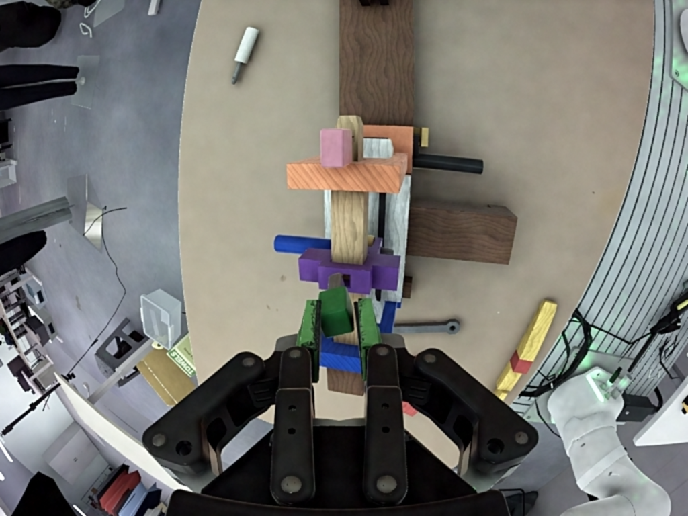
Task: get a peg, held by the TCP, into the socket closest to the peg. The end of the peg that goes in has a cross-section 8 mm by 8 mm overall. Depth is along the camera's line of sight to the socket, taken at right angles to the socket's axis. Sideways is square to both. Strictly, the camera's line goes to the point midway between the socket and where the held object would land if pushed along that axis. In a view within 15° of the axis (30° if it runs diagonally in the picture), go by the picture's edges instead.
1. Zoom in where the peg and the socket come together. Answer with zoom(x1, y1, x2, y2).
zoom(270, 240, 370, 340)
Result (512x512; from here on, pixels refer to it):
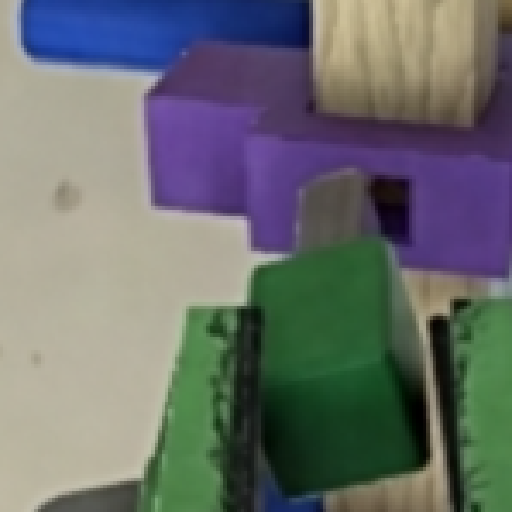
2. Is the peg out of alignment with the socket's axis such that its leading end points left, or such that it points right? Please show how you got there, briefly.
Leading end at (340, 189)
50 mm back along its center line: (333, 421)
If it were straight, that would be at (211, 414)
The difference has a component of 110.4 px right
At about 10.25 px/mm, that's 110.4 / 10.25 = 10.8 mm
Its back end leans asin(10.8 / 50) = 12° that way, so its leading end points left
Final answer: left
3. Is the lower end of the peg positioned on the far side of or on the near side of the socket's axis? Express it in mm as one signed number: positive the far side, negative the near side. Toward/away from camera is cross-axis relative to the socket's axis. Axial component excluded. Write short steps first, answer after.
Leading end at (340, 189), socket at (376, 207)
Gap along the axis ≈ 9.4 mm
Pushed straight in, it lands at (359, 157)
Its miss has a component of 36.2 px to the near side
Scale that way ≈ 6.59 px/mm
Offset = 36.2 / 6.59 = 5.5 mm
Final answer: -5.5
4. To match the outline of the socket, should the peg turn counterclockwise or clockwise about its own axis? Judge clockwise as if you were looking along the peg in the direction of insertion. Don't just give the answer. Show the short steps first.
Across its leading end, its midline runs from (318, 195) to (363, 183)
Matched to the socket, that would run from (317, 189) to (364, 189)
So it's rolled about 16° counterclockwise
Final answer: clockwise
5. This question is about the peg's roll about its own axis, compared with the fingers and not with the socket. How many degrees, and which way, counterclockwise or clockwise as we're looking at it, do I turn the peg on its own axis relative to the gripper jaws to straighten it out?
16 degrees clockwise
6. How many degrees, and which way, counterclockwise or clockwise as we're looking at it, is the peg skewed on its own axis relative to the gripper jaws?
16 degrees counterclockwise
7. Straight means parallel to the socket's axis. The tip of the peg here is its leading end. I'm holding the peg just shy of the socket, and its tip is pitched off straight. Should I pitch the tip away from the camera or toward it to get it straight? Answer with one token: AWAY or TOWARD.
TOWARD
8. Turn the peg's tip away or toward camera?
toward
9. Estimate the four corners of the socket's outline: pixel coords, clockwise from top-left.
(341, 172), (410, 179), (410, 242), (342, 234)
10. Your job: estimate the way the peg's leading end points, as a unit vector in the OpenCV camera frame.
[-0.01, -0.40, 0.92]
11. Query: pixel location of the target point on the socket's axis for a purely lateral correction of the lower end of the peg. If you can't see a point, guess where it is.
(358, 241)
